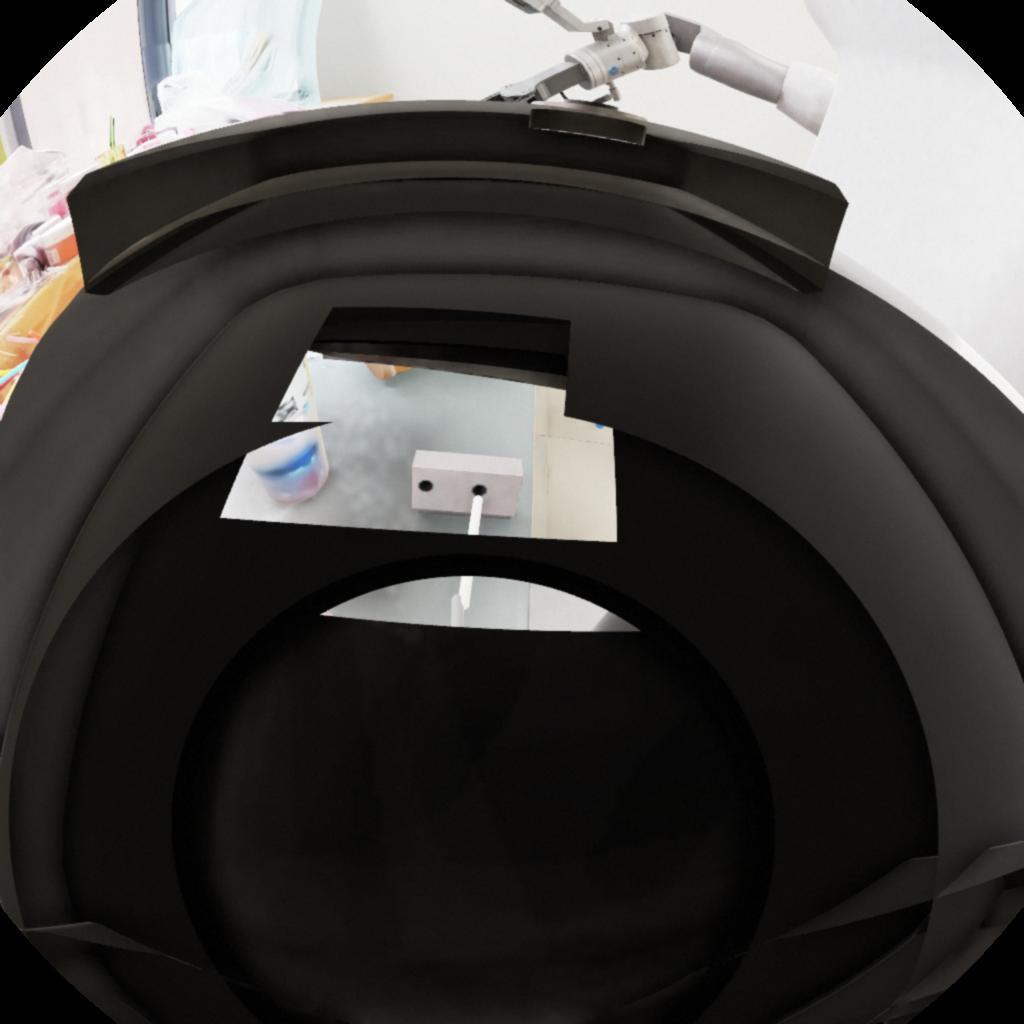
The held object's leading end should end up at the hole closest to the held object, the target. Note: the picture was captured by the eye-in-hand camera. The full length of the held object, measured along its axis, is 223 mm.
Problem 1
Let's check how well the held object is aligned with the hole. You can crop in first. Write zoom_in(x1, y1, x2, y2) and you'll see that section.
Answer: zoom_in(430, 450, 530, 550)
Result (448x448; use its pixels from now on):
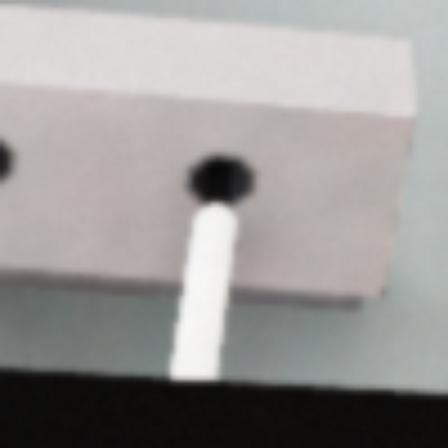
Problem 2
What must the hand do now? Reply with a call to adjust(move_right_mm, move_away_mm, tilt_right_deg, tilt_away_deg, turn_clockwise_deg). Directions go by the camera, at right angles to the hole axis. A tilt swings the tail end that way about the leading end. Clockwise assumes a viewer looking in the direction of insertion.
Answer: adjust(0.6, 0.0, 0, -1, 0)
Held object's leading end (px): (215, 212)
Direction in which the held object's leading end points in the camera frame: [-0.03, -0.64, 0.77]
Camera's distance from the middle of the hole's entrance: 29.8 cm
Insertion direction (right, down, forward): [-0.04, -0.63, 0.78]
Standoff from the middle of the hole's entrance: 7.9 mm
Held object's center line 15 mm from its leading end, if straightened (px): (213, 277)
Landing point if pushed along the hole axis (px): (217, 180)
